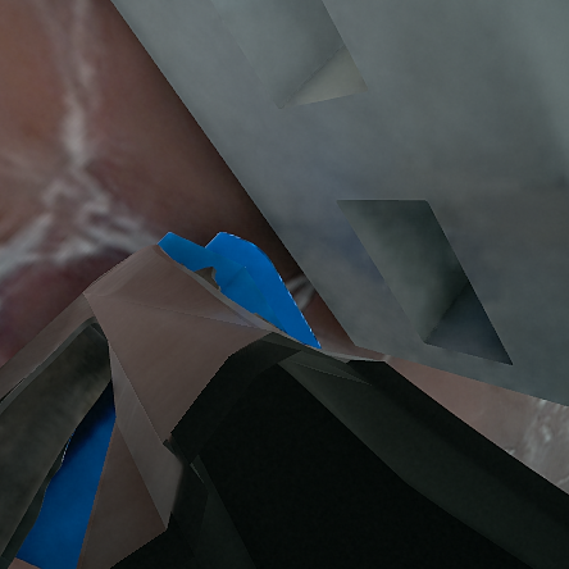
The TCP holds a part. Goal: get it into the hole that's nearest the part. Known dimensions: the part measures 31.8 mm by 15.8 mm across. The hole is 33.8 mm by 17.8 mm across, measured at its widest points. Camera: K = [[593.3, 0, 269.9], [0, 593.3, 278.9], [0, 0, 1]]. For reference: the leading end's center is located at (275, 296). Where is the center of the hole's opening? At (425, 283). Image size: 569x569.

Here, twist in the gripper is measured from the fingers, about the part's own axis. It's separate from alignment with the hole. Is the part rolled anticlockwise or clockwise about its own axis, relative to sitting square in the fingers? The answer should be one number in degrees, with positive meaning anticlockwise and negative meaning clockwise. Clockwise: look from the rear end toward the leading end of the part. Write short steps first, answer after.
Across its leading end, its midline runs from (251, 285) to (300, 308)
Square in the fingers, that would run from (255, 290) to (296, 302)
So it's rolled about 14° clockwise
Final answer: -14

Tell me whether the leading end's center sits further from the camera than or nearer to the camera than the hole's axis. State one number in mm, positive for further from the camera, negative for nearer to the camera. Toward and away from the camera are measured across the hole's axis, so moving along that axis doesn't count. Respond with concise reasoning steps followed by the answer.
Leading end at (275, 296), hole at (425, 283)
Gap along the axis ≈ 17.6 mm
Pushed straight in, it lands at (344, 216)
Its miss has a component of 3.8 px nearer to the camera
Scale that way ≈ 3.22 px/mm
Offset = 3.8 / 3.22 = 1.2 mm
Final answer: -1.2

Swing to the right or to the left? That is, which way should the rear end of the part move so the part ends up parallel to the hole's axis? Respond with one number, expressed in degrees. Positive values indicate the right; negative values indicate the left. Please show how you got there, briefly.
Leading end at (275, 296)
30 mm back along its center line: (130, 463)
If it were straight, that would be at (130, 463)
The difference has a component of 1.4 px to the left
At about 7.7 px/mm, that's 1.4 / 7.7 = 0.2 mm
Its rear end leans asin(0.2 / 30) = 0° that way
Final answer: 0

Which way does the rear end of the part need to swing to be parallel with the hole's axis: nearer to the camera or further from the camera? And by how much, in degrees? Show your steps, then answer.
If it were straight, the part would be seen about 70° from end-on
It's seen about 73° from end-on
Its rear end leans 73 - 70 = 3° further from the camera, so its leading end points nearer to the camera
Final answer: nearer, 3 deg

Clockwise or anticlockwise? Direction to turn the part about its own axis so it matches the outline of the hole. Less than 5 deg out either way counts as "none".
anticlockwise
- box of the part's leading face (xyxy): [220, 231, 323, 353]
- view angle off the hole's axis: 61 deg
